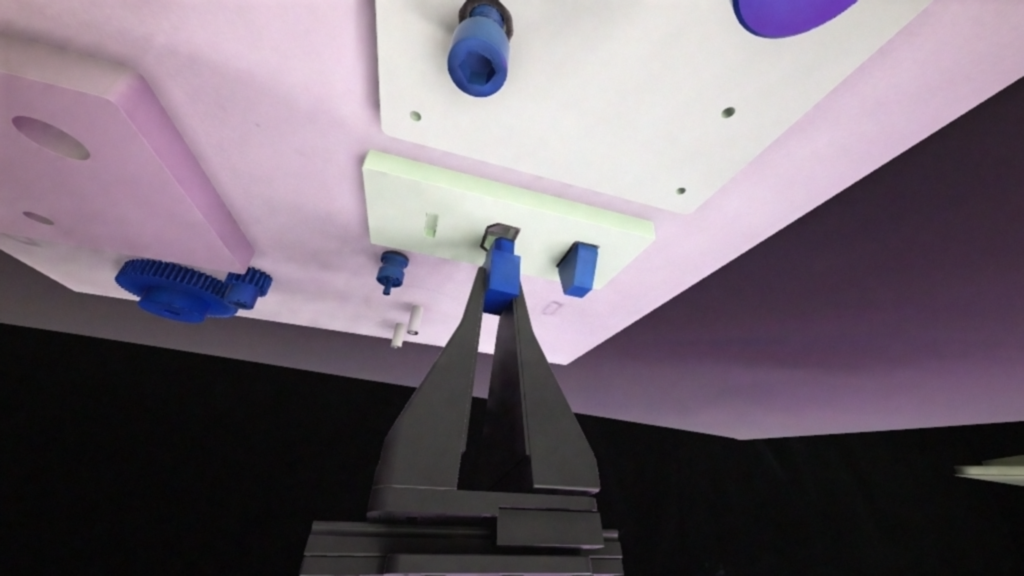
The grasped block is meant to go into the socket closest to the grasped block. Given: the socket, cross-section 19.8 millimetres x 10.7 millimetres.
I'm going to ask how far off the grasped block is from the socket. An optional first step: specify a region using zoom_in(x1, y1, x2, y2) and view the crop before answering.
zoom_in(410, 200, 550, 340)
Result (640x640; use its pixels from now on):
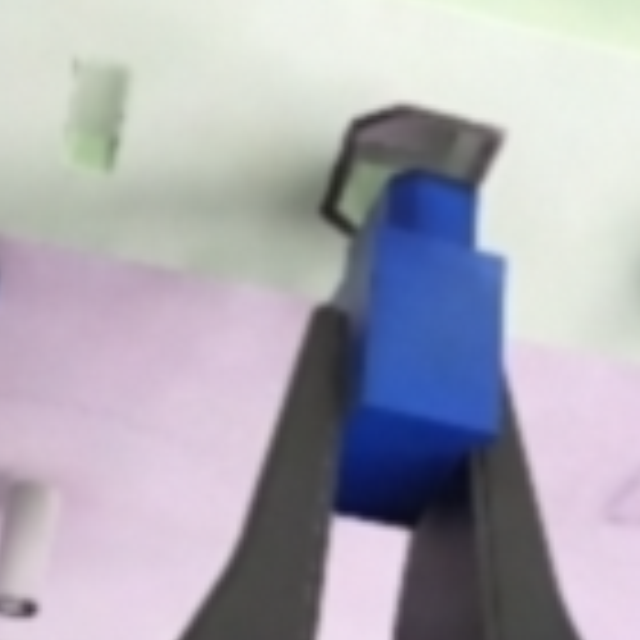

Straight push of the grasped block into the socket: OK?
No. Turn the grasped block 6° counterclockwise, as seen from its tail end. Then slide it straight in.

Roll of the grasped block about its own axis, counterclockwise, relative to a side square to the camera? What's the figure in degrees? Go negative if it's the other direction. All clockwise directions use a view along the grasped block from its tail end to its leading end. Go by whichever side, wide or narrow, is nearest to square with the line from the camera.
-17
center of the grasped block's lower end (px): (407, 222)
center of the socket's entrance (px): (405, 183)
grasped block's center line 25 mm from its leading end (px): (389, 457)
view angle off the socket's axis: 55°
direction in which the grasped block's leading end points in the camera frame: [0.04, -0.87, 0.49]
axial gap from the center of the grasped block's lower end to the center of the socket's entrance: 4 mm
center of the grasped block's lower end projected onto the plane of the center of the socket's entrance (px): (411, 185)
